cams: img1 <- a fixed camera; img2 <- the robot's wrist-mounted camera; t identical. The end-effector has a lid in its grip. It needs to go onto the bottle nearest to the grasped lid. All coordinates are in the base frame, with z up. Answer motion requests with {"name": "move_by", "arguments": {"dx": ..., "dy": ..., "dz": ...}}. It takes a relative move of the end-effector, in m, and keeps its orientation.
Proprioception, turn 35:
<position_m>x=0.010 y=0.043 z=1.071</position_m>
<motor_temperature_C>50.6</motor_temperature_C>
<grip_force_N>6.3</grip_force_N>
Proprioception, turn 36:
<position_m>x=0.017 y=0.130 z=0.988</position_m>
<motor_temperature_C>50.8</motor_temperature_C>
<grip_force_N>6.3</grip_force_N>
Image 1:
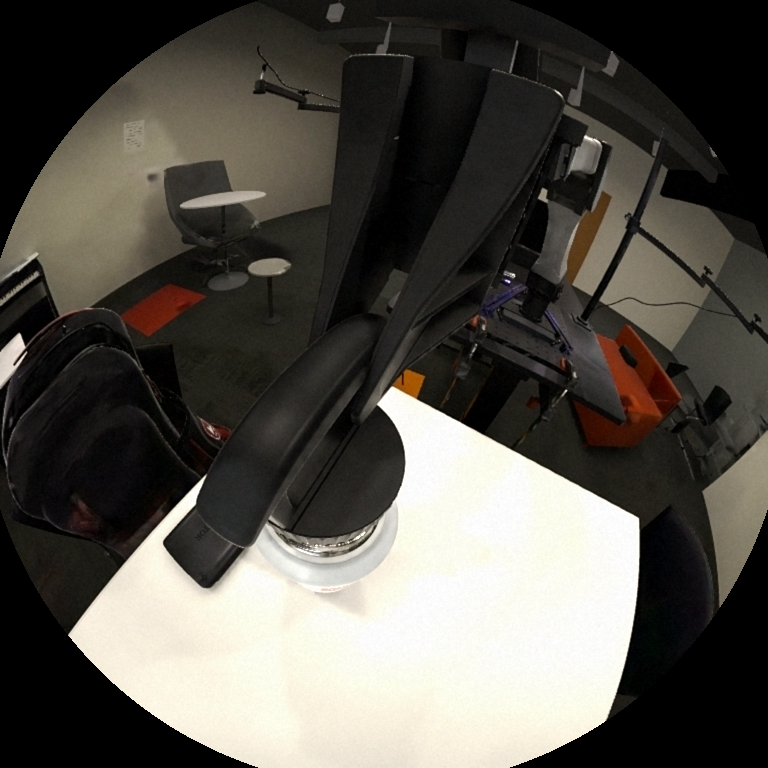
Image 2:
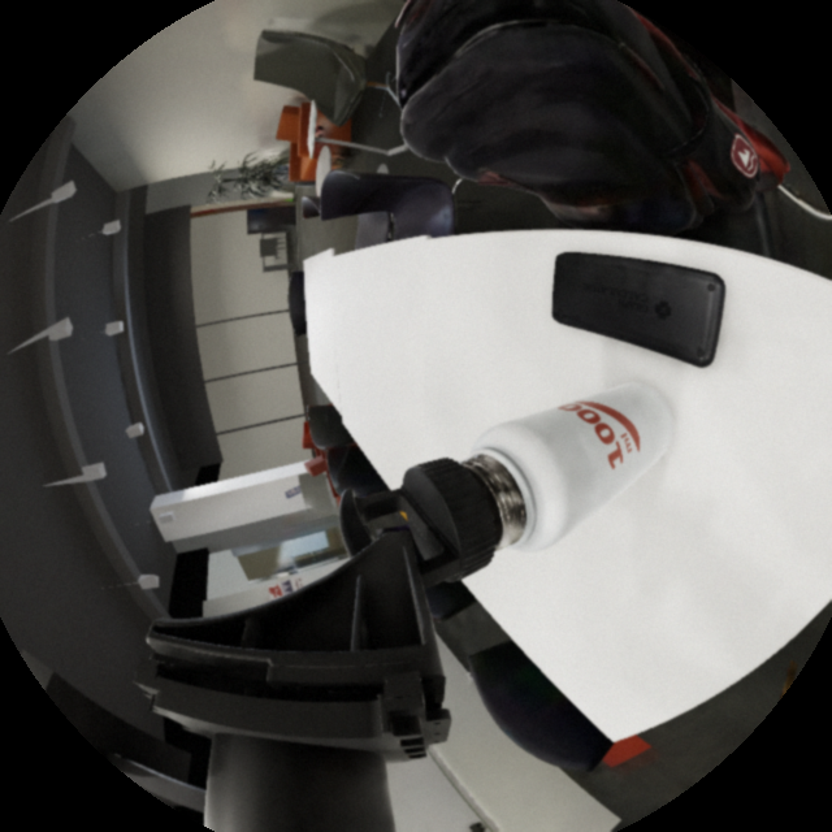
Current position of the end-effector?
x=0.017 y=0.130 z=0.988
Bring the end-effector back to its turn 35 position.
{"name": "move_by", "arguments": {"dx": -0.007, "dy": -0.087, "dz": 0.083}}
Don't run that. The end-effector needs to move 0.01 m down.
{"name": "move_by", "arguments": {"dx": 0.000, "dy": 0.000, "dz": -0.010}}
